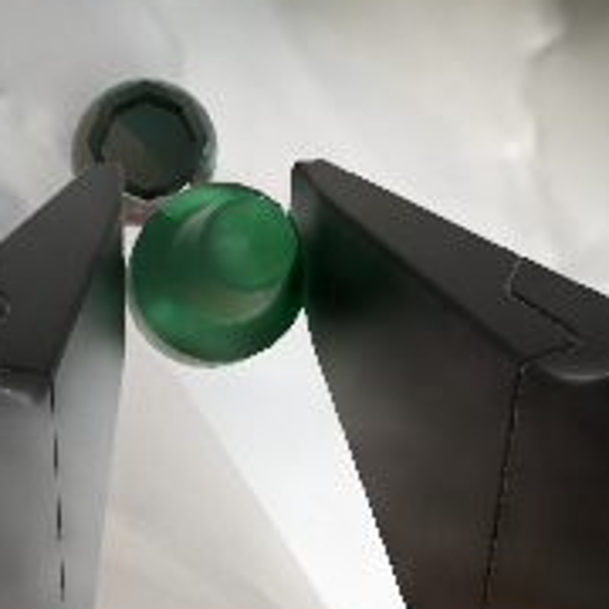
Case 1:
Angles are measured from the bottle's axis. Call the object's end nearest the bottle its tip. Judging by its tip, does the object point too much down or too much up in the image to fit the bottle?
down
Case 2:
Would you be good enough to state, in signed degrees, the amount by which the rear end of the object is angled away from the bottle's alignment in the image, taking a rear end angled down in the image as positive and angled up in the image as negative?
-11°
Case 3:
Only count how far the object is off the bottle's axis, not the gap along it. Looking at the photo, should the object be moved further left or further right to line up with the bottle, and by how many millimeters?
Further left, 7 mm
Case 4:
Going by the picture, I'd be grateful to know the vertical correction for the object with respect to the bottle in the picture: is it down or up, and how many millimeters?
Up, 18 mm
